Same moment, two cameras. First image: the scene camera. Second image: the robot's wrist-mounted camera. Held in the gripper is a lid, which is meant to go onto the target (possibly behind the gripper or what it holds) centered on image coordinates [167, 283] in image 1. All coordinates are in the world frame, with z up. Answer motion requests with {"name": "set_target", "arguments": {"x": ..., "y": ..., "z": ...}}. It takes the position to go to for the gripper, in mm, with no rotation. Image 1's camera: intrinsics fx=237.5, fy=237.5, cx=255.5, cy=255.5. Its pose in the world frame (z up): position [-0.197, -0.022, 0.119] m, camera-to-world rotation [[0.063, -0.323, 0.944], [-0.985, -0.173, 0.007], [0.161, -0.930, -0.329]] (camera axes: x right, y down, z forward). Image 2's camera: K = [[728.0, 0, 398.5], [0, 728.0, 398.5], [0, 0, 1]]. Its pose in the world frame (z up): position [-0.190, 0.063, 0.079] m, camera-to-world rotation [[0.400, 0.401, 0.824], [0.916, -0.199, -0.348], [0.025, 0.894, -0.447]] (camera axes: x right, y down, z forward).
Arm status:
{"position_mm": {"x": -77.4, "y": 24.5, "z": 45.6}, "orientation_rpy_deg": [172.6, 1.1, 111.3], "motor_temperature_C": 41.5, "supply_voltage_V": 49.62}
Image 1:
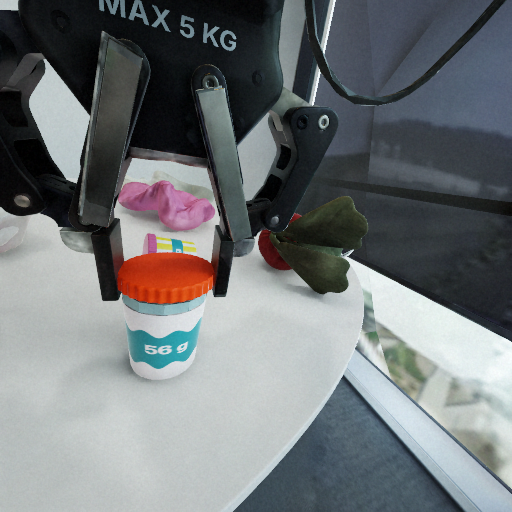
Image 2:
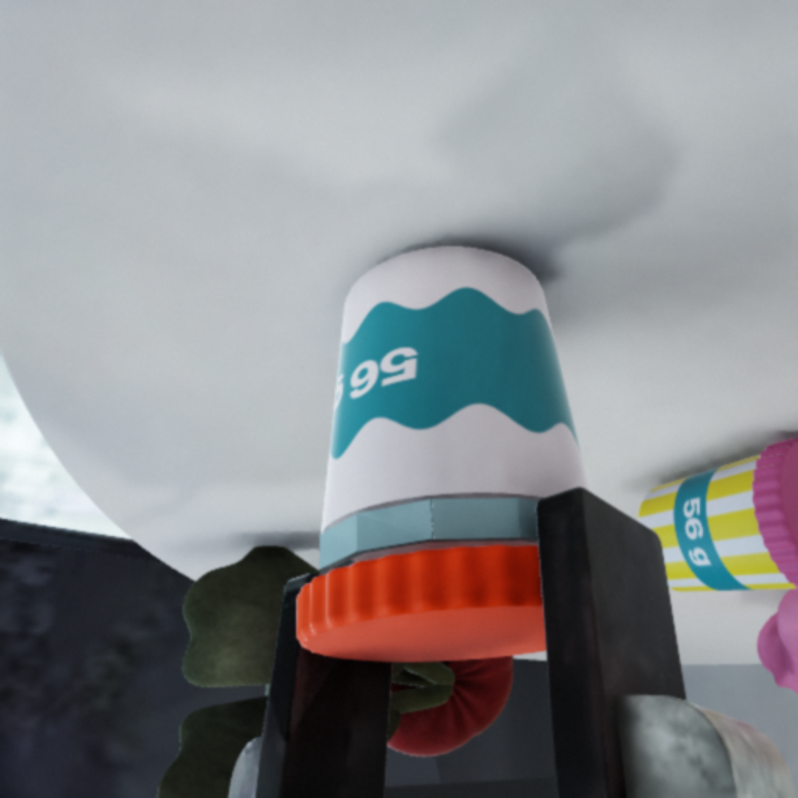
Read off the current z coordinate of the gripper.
45.6

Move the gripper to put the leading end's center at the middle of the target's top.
{"name": "set_target", "arguments": {"x": -78.3, "y": 25.1, "z": 43.9}}

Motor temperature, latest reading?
41.5 C

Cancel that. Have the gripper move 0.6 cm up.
{"name": "set_target", "arguments": {"x": -77.4, "y": 24.5, "z": 51.6}}
